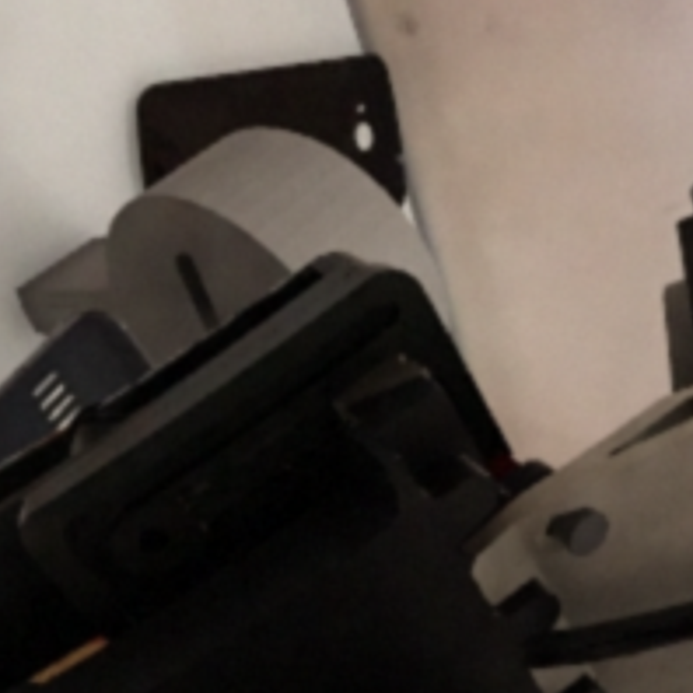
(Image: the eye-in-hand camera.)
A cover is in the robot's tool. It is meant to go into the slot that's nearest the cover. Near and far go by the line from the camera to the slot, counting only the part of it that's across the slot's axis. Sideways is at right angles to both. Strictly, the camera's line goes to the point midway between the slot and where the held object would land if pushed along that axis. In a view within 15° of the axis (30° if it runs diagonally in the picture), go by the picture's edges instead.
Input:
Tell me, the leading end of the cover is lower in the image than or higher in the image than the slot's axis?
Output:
higher
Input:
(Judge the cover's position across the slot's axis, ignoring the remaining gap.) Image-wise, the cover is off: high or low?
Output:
High
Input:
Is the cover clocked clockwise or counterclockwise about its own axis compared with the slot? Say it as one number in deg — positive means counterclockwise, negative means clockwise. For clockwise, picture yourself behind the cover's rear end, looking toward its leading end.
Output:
5
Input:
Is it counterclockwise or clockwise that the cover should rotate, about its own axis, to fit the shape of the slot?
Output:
clockwise
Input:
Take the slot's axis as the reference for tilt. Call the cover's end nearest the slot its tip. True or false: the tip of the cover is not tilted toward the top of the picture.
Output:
False
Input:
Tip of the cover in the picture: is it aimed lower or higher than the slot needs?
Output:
higher
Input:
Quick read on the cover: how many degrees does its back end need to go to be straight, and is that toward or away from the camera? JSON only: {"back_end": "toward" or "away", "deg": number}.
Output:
{"back_end": "away", "deg": 6}
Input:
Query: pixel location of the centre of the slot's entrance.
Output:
[222, 348]
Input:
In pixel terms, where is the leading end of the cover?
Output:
[154, 376]
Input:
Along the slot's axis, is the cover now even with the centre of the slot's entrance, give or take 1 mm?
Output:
no
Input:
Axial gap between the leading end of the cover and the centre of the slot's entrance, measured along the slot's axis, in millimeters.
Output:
18 mm
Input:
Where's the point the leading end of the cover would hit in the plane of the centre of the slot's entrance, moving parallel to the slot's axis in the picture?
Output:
[207, 335]
